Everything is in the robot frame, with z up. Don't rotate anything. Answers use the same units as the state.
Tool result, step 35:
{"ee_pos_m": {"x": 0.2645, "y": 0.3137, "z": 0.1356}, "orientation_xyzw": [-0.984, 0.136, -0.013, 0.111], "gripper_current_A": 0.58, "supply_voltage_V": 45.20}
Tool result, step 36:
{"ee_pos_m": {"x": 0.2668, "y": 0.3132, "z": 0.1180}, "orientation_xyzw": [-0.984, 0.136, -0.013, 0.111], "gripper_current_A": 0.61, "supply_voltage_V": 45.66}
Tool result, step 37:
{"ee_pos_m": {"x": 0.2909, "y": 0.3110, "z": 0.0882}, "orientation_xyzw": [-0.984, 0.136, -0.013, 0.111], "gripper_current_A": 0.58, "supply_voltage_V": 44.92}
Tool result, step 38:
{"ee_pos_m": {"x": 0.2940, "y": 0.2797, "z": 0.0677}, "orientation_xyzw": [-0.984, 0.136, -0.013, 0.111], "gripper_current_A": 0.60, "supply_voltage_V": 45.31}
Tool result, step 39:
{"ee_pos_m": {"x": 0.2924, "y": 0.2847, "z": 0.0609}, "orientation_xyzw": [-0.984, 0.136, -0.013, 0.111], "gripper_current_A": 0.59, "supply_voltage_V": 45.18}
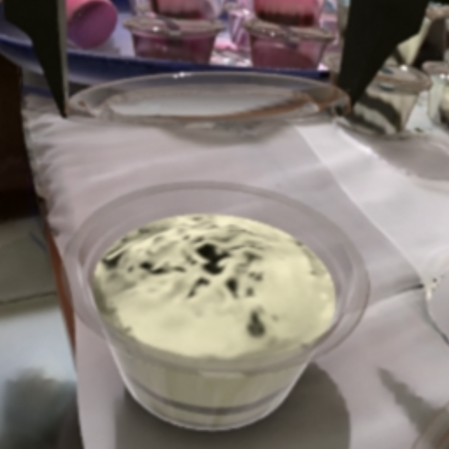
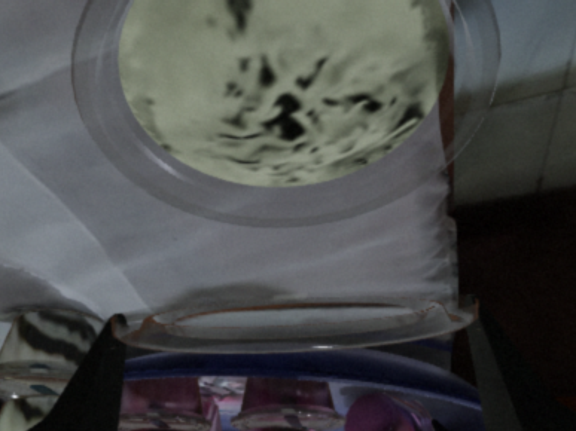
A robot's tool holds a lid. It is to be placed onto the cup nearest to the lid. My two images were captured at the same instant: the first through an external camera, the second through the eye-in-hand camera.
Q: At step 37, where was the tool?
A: {"x": 0.2909, "y": 0.3110, "z": 0.0882}

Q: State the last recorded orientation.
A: [-0.984, 0.136, -0.013, 0.111]

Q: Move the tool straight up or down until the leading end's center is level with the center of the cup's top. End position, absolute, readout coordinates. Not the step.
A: {"x": 0.2924, "y": 0.2847, "z": 0.0354}
